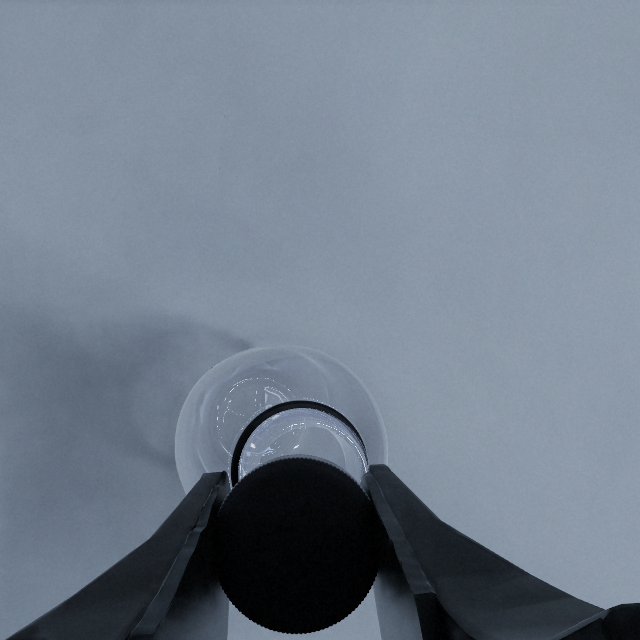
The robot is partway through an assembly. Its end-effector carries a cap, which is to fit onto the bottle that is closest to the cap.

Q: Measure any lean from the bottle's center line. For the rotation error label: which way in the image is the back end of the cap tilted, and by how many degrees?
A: Left, 8°

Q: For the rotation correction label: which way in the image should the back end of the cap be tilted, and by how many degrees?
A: Right, 8°

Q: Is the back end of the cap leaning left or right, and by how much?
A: Left, 8°

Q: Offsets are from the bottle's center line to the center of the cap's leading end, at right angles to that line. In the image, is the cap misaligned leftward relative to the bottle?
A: Yes

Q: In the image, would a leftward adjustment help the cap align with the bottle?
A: No

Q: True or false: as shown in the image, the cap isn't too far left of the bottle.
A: False

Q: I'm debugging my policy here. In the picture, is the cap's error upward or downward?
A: Downward

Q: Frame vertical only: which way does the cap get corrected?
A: Toward the top

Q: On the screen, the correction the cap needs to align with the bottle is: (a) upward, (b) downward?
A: (a) upward

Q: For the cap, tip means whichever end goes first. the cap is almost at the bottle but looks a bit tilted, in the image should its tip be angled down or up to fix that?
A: its tip should be angled up.
